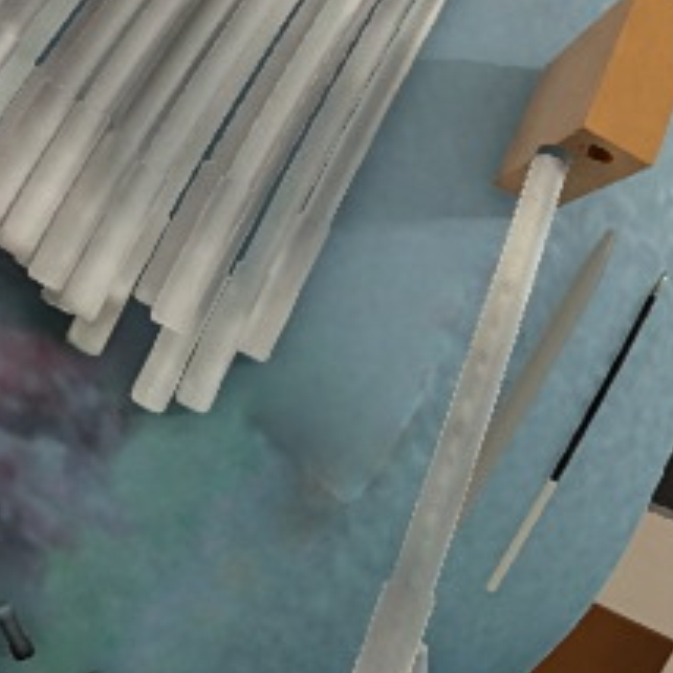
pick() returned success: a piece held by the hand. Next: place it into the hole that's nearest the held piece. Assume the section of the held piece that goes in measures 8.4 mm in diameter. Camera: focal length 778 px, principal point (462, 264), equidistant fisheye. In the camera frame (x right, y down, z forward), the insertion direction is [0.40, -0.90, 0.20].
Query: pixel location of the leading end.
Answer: (553, 152)
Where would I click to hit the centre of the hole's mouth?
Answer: (596, 153)
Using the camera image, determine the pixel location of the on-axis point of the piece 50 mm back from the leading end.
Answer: (493, 340)
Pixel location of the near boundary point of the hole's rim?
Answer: (599, 146)
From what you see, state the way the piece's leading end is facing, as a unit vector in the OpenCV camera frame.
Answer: [0.30, -0.85, 0.42]
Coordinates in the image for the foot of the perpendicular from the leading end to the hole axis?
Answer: (586, 176)
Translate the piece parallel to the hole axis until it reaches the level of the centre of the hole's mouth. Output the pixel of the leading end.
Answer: (563, 128)
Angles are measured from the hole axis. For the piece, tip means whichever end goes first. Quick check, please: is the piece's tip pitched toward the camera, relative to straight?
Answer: No
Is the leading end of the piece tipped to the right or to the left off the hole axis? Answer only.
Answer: left
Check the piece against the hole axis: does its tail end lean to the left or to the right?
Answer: right
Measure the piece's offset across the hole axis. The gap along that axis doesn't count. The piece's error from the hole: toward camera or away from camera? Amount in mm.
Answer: Toward camera, 6.2 mm.
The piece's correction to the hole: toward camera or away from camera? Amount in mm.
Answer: Away from camera, 6.2 mm.
